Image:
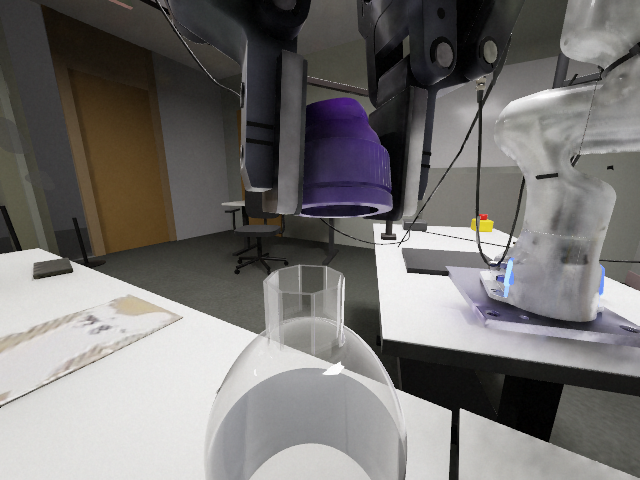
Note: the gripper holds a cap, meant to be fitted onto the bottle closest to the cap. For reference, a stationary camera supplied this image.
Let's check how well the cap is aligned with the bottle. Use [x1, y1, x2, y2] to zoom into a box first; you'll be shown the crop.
[150, 90, 430, 370]
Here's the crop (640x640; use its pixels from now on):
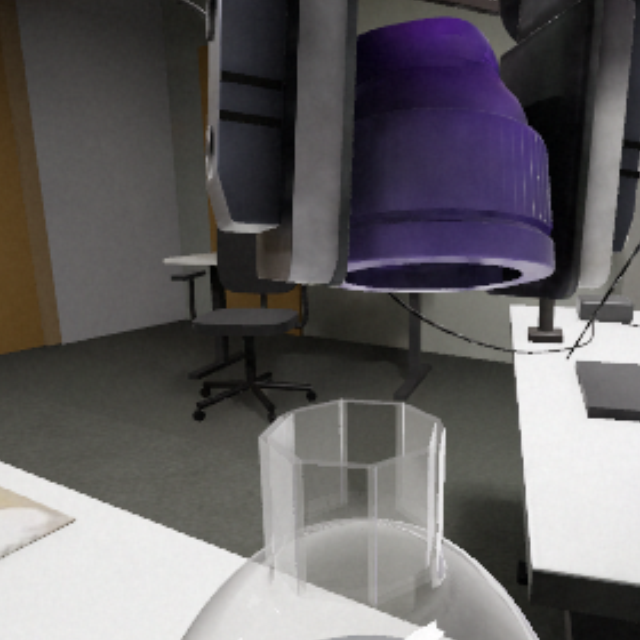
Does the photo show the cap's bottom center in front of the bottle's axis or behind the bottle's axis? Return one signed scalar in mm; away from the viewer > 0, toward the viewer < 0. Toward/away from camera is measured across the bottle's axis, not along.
0
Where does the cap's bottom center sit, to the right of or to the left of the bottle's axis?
Right
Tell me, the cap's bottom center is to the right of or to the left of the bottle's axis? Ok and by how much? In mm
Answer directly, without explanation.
Right, 10 mm
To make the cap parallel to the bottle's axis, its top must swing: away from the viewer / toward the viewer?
Toward
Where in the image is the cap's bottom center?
[429, 279]
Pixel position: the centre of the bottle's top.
[353, 428]
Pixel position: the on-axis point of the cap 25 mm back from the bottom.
[427, 95]
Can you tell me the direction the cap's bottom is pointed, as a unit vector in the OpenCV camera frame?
[0.01, 1.00, -0.03]
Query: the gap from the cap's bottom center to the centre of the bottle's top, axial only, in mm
22 mm
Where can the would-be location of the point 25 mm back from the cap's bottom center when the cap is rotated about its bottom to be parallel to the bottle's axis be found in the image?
[434, 78]
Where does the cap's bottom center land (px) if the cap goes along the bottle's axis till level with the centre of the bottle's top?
[426, 429]
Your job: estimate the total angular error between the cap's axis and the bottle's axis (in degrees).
14.8°
